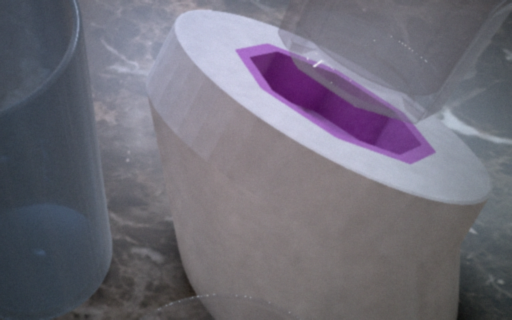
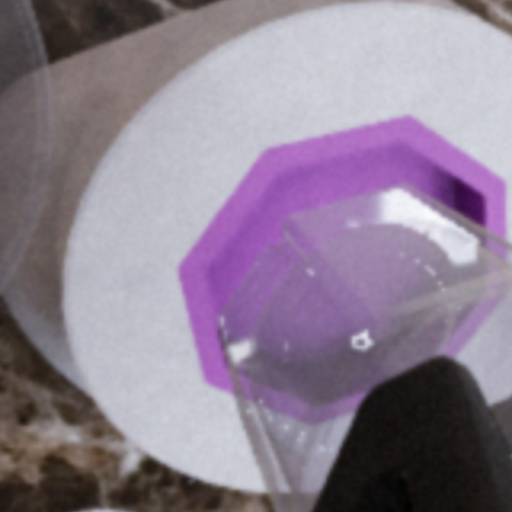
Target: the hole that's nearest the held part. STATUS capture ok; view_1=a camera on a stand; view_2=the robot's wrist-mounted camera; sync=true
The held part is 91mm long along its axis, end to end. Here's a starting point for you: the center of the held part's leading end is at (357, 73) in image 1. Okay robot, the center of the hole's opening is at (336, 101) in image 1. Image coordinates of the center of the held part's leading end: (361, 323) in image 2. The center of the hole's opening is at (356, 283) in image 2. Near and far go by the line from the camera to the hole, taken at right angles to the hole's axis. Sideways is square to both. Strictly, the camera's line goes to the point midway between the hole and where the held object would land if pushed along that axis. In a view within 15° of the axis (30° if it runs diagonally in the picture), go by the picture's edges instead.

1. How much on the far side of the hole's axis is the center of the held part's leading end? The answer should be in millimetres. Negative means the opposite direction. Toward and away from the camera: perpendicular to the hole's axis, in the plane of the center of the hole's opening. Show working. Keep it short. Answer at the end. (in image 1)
Image 1: leading end at (357, 73), hole at (336, 101)
Image 2: leading end at (361, 323), hole at (356, 283)
Let g be the gap along the axis, d the offset away from image 1's camera, and s the offset to the right in image 1
s ≈ 2.0 mm
In image 1 it looks 12.8 mm out along the axis: 0.96 g + 0.26 d = 12.8
In image 2 it looks -3.8 mm across the axis (right is positive): -0.8 d - 0.6 s = -3.8
Solving: g = 12.5 mm, d = 3.2 mm
=> +3.2
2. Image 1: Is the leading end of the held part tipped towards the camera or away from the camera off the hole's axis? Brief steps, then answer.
Leading end at (357, 73)
30 mm back along its center line: (395, 4)
If it were straight, that would be at (397, 3)
The difference has a component of 1.5 px towards the camera
At about 0.55 px/mm, that's 1.5 / 0.55 = 2.7 mm
Its rear end leans asin(2.7 / 30) = 5° that way, so its leading end points away from the camera
=> Away
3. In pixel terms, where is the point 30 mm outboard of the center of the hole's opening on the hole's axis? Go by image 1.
(375, 31)
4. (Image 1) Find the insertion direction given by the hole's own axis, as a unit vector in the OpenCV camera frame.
[-0.46, 0.83, 0.32]
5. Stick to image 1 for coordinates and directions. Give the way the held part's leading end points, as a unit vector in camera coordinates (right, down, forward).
[-0.43, 0.81, 0.40]
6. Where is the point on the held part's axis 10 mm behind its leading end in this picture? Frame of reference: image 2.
(380, 345)
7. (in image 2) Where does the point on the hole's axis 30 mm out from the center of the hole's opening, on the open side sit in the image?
(407, 358)
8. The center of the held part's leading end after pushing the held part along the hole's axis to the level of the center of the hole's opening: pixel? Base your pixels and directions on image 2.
(343, 293)
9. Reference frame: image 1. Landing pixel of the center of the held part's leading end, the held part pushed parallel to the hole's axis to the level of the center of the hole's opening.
(342, 101)
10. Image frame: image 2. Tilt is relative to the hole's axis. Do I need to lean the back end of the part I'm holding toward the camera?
No.
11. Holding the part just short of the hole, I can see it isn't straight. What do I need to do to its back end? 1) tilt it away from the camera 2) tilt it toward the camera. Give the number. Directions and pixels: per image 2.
1
